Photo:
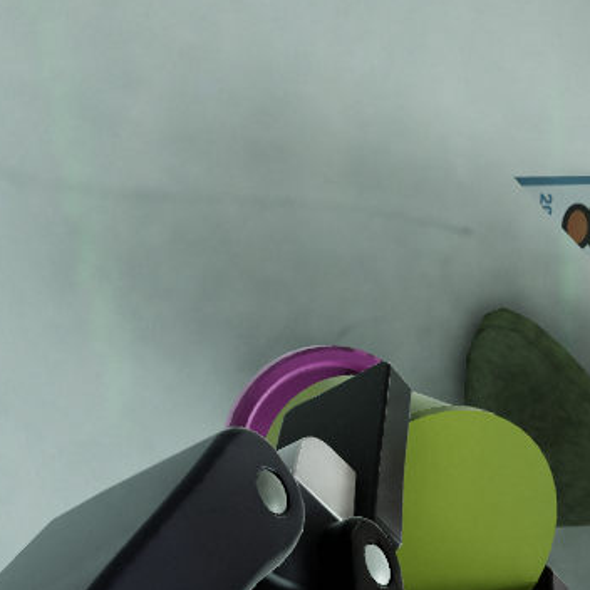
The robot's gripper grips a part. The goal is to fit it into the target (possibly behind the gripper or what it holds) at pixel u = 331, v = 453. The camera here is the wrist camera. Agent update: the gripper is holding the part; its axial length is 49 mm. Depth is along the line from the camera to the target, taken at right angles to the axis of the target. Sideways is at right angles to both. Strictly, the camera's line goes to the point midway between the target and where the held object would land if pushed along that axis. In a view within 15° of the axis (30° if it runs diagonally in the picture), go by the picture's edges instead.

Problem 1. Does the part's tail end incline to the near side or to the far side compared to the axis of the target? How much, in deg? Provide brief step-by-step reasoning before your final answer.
If it were straight, the part would be seen about 23° from end-on
It's seen about 30° from end-on
Its tail end leans 30 - 23 = 7° to the far side, so its leading end points to the near side
Answer: Far side, 7°
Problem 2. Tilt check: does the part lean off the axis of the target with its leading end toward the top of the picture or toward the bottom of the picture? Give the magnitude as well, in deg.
Up, 6°
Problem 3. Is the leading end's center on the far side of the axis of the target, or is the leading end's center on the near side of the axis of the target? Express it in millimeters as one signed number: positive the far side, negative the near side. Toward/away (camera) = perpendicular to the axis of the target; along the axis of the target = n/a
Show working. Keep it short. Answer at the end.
Leading end at [339, 456], target at [331, 453]
Gap along the axis ≈ 12.3 mm
Pushed straight in, it lands at [321, 446]
Its miss has a component of 12.1 px to the near side
Scale that way ≈ 3.99 px/mm
Offset = 12.1 / 3.99 = 3.0 mm
Answer: -3.0
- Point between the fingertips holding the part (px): [430, 494]
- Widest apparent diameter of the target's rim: 183 px
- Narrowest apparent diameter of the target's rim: 166 px
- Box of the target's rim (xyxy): [242, 362, 413, 541]
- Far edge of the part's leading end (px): [402, 487]
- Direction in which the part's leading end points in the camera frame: [-0.41, -0.30, 0.86]
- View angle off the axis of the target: 22°
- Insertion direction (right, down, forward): [-0.38, -0.16, 0.91]
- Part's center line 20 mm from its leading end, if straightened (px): [374, 473]
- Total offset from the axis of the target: 3.1 mm
